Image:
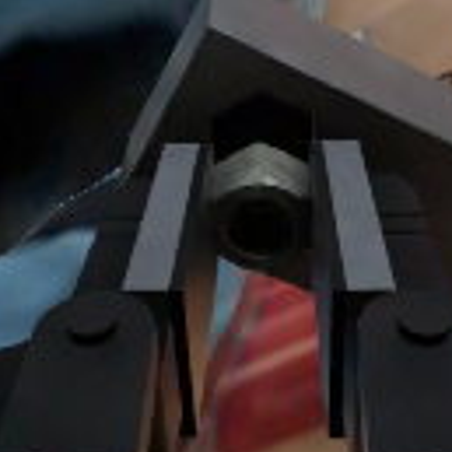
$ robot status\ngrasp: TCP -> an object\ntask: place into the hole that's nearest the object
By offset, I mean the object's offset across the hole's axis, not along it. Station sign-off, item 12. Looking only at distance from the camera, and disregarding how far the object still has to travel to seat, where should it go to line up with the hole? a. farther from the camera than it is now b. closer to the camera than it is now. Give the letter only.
b
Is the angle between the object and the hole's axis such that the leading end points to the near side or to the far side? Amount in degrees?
3° to the far side
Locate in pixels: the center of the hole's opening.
(261, 145)
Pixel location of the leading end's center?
(260, 188)
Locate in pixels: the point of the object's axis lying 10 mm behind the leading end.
(260, 224)
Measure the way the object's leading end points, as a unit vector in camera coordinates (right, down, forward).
[0.05, -0.48, 0.87]
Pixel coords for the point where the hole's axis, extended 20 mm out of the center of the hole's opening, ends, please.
(262, 217)
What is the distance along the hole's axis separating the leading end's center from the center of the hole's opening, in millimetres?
10
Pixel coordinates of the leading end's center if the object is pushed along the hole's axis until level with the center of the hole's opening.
(259, 155)
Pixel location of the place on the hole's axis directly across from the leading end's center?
(262, 178)
